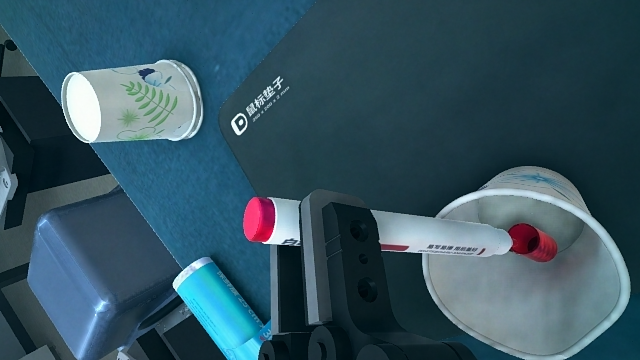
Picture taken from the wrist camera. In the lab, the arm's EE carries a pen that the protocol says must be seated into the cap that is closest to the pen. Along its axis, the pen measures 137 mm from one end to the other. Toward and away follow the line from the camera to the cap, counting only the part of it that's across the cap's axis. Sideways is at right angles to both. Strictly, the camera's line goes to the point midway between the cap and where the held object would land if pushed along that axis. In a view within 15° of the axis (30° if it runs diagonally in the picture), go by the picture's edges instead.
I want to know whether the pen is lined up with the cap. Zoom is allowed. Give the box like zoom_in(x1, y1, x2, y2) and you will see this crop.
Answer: zoom_in(460, 190, 560, 290)
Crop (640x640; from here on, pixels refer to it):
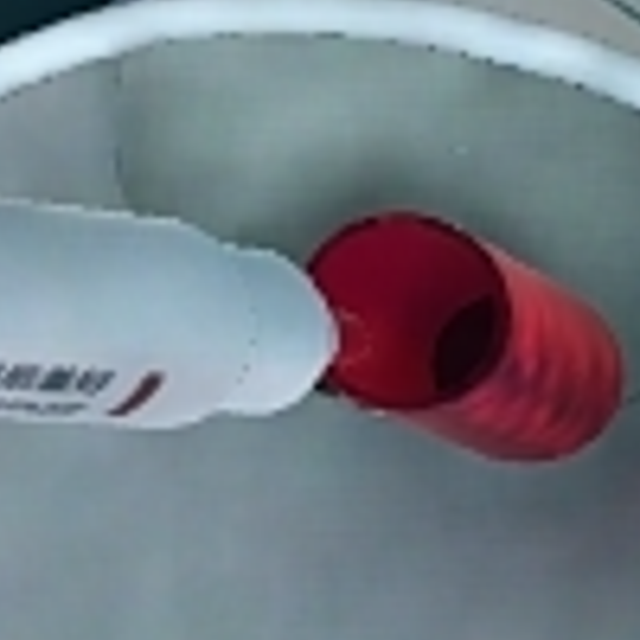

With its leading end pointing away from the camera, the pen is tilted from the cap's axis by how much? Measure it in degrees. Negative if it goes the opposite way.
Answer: -8.3

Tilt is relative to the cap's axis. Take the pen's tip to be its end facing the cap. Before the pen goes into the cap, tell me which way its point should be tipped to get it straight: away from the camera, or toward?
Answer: Away

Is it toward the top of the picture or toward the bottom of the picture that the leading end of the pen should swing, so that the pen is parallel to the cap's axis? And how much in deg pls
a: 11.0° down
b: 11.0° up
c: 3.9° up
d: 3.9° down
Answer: a
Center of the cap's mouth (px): (398, 310)
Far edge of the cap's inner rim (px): (315, 271)
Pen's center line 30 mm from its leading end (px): (106, 316)
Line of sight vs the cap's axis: 19.3°
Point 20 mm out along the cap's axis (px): (305, 264)
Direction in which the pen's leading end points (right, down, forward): [0.84, 0.14, 0.52]
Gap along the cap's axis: 7 mm
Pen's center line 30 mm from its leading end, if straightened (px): (196, 268)
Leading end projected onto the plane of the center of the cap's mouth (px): (385, 355)
